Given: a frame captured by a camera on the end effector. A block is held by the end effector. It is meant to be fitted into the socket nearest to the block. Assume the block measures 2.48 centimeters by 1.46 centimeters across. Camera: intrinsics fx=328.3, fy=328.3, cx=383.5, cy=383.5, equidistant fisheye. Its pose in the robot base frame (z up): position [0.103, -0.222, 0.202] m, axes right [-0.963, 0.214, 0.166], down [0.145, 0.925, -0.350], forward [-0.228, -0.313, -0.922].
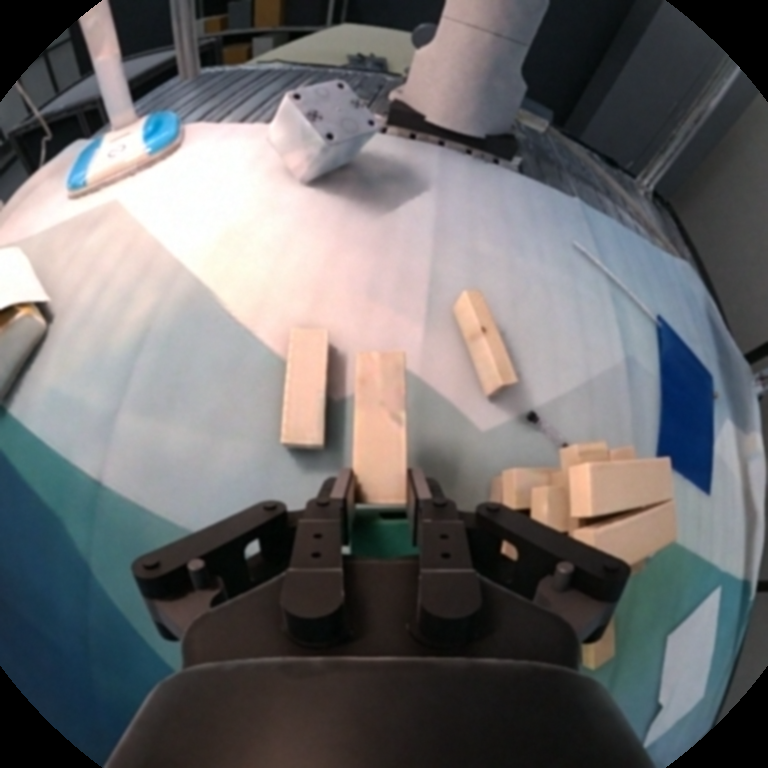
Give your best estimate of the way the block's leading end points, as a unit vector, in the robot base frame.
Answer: [0.22, 0.98, -0.01]

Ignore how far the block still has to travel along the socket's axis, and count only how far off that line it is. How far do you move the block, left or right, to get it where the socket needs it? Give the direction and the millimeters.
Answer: 12.5 mm right

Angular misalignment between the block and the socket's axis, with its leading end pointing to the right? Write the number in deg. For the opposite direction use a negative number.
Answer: 1

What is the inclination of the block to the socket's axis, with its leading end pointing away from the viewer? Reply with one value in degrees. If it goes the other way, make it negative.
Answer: -11

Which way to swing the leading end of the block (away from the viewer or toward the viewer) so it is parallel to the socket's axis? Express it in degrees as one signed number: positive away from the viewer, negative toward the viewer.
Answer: 11

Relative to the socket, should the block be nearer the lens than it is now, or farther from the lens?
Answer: Farther

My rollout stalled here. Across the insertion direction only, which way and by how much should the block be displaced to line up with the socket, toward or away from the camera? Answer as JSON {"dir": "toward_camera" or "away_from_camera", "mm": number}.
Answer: {"dir": "away_from_camera", "mm": 4.8}

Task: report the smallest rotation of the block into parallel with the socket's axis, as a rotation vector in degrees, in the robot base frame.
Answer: [-11, 3, 1]

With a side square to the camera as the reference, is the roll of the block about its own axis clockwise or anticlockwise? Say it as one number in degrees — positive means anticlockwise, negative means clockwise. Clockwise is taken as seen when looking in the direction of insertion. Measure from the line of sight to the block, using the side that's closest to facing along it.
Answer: -5

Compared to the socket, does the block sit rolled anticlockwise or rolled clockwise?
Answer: clockwise

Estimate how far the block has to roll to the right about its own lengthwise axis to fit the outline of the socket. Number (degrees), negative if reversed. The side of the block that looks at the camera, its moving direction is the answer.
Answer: 13

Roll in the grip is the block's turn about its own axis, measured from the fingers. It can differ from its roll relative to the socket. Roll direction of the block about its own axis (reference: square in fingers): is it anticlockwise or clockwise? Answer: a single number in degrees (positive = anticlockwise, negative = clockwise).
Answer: -5
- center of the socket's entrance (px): x=406, y=515
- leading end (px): x=380, y=504
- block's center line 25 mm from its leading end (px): x=381, y=452
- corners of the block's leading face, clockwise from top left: x=351, y=503, x=356, y=503, x=407, y=503, x=407, y=504
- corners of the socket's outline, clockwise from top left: x=378, y=512, x=427, y=510, x=436, y=517, x=382, y=519
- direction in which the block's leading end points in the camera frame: [-0.01, 0.94, -0.35]
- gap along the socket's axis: 6.4 mm
